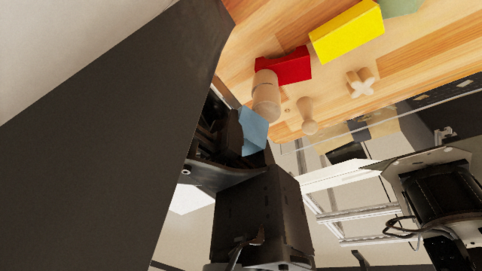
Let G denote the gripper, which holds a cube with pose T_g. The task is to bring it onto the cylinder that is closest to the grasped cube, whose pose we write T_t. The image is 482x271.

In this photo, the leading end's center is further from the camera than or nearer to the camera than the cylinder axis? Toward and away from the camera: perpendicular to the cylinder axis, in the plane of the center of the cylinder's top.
Nearer

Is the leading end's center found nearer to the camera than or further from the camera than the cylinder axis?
Nearer

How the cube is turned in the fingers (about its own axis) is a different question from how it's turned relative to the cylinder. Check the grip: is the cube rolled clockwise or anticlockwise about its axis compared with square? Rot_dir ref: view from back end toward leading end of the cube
Anticlockwise

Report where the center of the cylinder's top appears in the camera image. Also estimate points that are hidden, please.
(266, 113)

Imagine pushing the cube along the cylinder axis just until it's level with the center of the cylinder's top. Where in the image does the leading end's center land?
(247, 109)

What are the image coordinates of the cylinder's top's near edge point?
(267, 101)

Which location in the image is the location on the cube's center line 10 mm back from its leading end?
(244, 128)

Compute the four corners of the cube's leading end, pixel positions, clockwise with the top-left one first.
(224, 117), (243, 103), (269, 122), (248, 133)

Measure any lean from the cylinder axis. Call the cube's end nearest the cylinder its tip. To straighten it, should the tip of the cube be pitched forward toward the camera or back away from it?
The tip should be pitched back away from the camera.

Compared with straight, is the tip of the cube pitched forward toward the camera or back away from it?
The tip is pitched forward toward the camera.

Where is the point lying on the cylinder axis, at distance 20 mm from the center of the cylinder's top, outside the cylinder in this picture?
(265, 127)

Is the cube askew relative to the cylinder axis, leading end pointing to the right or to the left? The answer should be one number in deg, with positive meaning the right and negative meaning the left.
6.6

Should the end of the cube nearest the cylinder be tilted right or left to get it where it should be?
left

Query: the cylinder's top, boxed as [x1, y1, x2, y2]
[251, 101, 280, 124]

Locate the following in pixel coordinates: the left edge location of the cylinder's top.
(251, 112)

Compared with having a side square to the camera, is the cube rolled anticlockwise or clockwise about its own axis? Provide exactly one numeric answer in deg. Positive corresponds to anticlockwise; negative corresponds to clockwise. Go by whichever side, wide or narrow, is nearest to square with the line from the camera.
-30.4

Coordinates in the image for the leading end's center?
(246, 119)

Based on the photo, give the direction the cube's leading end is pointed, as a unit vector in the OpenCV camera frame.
[0.21, -0.81, 0.54]
